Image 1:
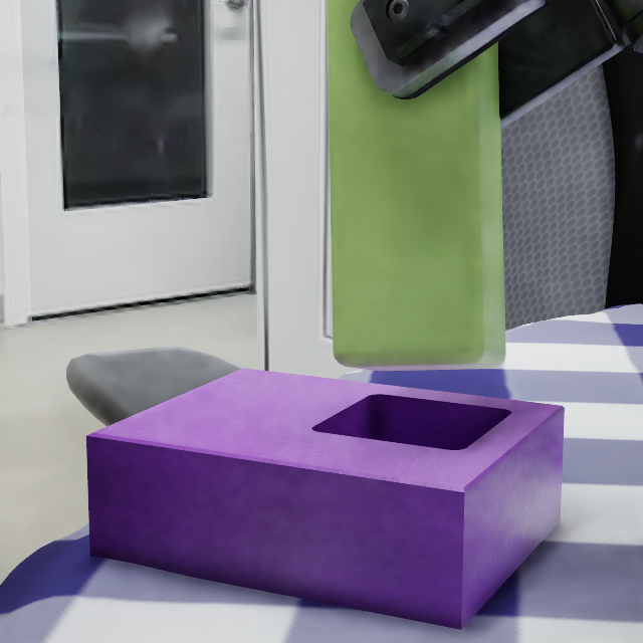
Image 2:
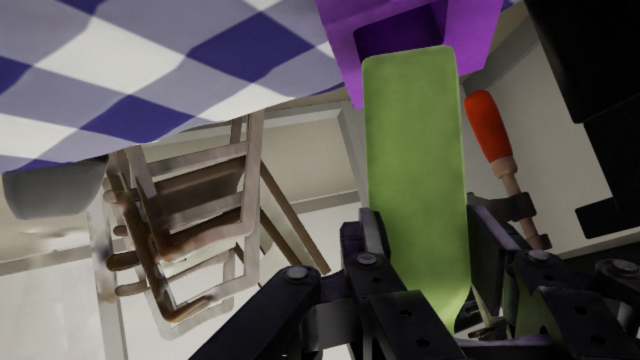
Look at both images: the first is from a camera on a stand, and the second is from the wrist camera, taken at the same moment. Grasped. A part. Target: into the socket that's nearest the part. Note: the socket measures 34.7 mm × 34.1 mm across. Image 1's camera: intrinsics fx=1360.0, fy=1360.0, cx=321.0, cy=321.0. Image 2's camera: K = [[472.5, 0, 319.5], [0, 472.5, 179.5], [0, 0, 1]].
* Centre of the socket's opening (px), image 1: (414, 420)
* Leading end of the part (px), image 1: (422, 368)
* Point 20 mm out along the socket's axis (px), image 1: (415, 328)
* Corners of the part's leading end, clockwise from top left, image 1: (332, 367), (480, 363), (506, 368), (371, 371)
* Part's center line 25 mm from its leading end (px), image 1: (420, 250)
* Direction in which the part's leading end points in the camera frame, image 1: [0.01, 1.00, -0.07]
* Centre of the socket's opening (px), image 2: (401, 37)
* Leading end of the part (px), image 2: (411, 62)
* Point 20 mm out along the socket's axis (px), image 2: (417, 84)
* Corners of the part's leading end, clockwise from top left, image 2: (361, 55), (451, 41), (456, 67), (379, 78)
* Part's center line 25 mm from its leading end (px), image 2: (415, 128)
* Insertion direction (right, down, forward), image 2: [-0.25, -0.94, 0.25]
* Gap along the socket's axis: 11.7 mm
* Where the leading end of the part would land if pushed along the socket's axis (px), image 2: (402, 35)
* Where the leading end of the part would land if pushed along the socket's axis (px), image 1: (421, 421)
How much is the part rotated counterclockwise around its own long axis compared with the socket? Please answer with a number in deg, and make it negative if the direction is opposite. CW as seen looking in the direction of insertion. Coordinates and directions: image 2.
8.7
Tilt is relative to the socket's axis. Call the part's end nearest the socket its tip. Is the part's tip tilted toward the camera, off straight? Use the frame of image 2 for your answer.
Yes.
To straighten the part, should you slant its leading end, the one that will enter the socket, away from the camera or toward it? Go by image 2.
away
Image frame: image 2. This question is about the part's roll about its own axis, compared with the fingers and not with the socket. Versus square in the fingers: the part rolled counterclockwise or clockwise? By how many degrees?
18.6° counterclockwise
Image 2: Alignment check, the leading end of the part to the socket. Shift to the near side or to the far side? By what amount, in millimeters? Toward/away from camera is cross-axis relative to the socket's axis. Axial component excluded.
1.8 mm to the far side
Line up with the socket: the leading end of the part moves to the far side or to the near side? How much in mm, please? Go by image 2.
1.8 mm to the far side
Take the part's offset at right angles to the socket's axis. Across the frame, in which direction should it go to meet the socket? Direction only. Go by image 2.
left
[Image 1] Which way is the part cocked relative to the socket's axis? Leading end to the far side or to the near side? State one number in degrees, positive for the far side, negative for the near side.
-15.5
